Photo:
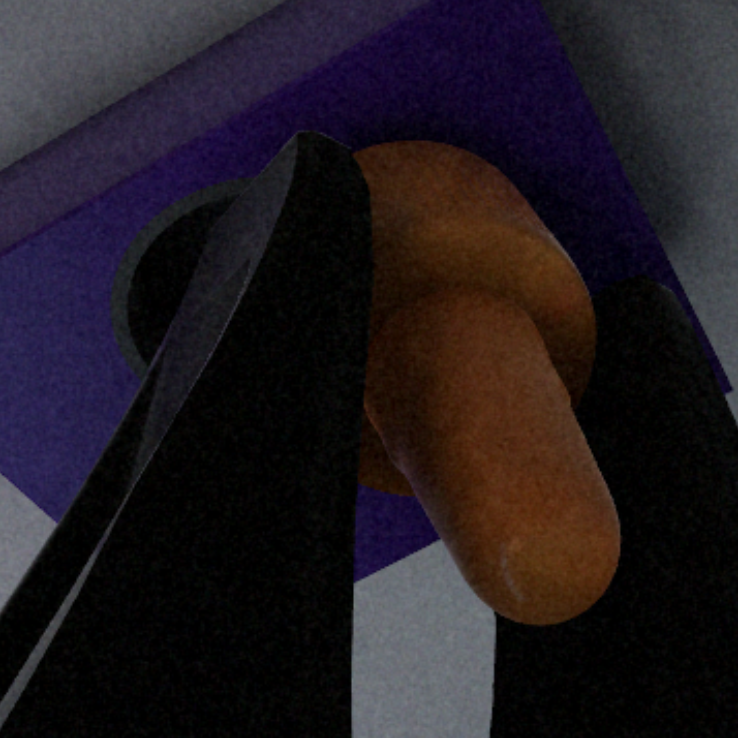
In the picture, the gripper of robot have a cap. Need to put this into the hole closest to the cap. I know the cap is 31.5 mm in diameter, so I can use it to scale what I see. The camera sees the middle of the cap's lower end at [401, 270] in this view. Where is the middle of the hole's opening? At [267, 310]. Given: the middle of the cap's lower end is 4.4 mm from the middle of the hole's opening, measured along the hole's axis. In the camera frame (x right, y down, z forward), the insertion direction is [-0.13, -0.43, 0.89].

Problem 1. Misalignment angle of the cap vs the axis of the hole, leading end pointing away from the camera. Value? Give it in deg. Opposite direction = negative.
6
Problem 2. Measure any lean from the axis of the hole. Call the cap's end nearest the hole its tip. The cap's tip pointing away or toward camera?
away
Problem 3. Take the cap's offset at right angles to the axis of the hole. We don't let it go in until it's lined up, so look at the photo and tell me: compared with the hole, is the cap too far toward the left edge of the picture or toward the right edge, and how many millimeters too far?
Toward the right edge, 16 mm
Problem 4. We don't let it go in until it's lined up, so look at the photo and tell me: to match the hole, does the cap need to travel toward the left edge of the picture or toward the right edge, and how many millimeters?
Toward the left edge, 16 mm
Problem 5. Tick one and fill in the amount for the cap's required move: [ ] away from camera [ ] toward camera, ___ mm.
Away from camera, 6 mm
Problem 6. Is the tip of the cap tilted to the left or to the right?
The tip is tilted to the left.
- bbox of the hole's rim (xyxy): [128, 191, 402, 415]
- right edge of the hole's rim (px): [401, 290]
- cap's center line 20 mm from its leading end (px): [451, 369]
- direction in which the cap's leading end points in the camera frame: [-0.21, -0.31, 0.93]
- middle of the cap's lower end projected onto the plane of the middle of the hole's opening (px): [395, 249]
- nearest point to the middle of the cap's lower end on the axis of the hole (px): [268, 333]
